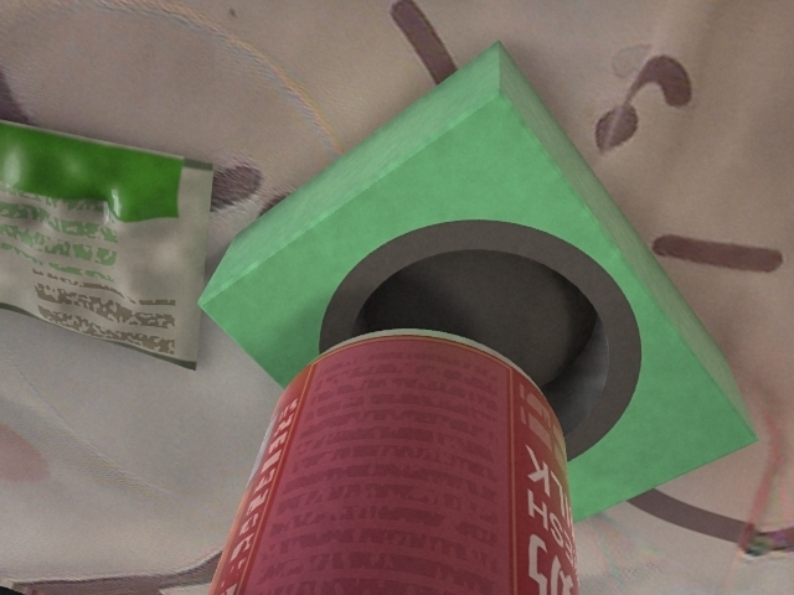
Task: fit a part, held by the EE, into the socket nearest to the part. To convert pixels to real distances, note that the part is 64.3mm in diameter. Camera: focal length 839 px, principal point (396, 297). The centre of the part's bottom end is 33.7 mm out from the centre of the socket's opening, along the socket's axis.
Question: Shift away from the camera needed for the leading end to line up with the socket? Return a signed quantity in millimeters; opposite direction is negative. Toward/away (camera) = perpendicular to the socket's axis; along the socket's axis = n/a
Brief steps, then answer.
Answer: Leading end at (416, 446), socket at (476, 363)
Gap along the axis ≈ 33.7 mm
Pushed straight in, it lands at (427, 357)
Its miss has a component of 1.8 px nearer to the camera
Scale that way ≈ 3.19 px/mm
Offset = 1.8 / 3.19 = 0.6 mm
Answer: 0.6
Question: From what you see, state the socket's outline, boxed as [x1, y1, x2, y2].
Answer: [348, 250, 609, 460]
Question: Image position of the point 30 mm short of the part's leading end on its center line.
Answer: (403, 550)
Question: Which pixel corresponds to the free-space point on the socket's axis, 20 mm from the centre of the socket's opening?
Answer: (475, 413)
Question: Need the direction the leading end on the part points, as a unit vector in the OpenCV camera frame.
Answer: [0.10, -0.51, 0.85]
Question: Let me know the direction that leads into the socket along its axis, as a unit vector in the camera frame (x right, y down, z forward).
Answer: [0.10, -0.52, 0.85]
